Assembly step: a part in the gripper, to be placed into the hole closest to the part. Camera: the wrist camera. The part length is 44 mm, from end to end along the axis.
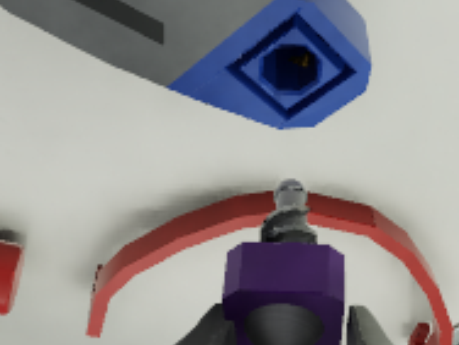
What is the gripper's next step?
Swing the part's back end 4.3° right, pivoting on its leading end. Shift the part 9 mm to the near side. Then guide it straight in.

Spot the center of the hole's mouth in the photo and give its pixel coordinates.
(290, 70)

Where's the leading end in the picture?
(291, 187)

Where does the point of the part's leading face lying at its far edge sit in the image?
(291, 197)

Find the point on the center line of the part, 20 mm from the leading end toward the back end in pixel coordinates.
(286, 264)

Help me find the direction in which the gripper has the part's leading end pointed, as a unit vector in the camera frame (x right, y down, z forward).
[0.04, -0.79, 0.61]

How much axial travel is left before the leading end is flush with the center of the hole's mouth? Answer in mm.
25 mm

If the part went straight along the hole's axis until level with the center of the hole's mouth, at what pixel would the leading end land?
(286, 104)
